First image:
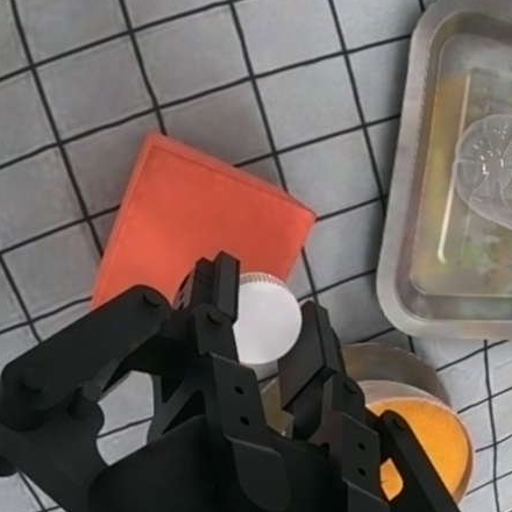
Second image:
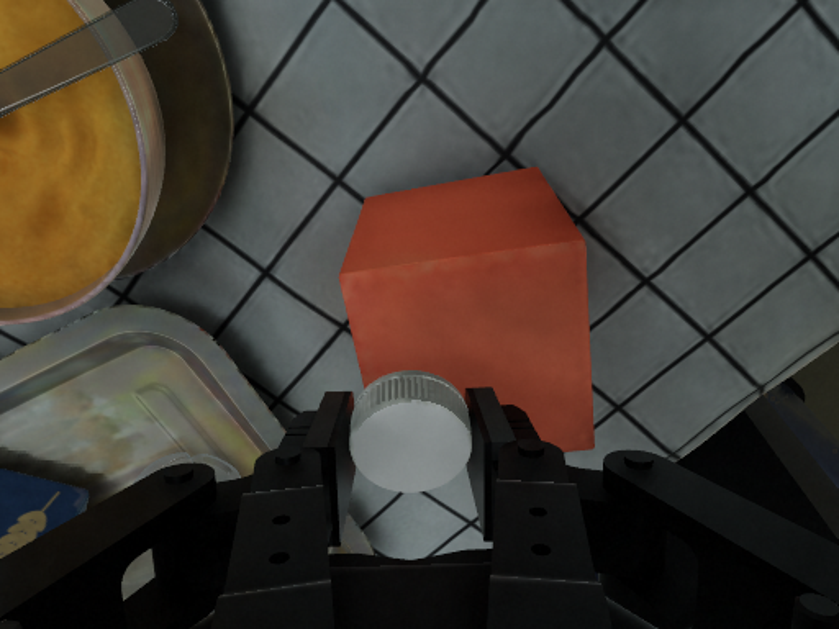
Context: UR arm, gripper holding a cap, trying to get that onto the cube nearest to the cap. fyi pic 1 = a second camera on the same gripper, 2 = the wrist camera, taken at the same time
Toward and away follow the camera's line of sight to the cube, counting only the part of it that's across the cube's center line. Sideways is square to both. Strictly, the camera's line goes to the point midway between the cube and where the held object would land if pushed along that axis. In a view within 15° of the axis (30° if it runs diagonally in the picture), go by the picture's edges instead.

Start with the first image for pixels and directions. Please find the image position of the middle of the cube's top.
(200, 267)
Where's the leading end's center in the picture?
(252, 312)
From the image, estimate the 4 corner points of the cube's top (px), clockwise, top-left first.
(152, 144), (319, 213), (243, 373), (83, 321)
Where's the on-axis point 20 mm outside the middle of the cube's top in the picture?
(207, 285)
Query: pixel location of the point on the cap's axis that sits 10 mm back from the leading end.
(257, 322)
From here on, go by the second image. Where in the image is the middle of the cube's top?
(475, 367)
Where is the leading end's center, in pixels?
(410, 417)
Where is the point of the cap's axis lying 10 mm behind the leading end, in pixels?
(411, 443)
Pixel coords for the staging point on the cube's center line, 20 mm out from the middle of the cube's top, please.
(480, 410)
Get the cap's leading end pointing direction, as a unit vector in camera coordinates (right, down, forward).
[-0.03, -0.48, 0.88]
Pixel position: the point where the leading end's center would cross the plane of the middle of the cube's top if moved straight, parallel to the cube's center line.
(413, 367)
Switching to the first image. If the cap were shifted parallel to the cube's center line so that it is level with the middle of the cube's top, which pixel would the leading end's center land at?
(240, 289)
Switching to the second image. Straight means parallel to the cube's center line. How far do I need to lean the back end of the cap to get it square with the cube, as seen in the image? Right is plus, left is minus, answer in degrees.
-3°
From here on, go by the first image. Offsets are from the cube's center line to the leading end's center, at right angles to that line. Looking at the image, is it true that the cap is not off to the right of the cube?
No
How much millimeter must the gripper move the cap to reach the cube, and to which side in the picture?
10 mm to the left
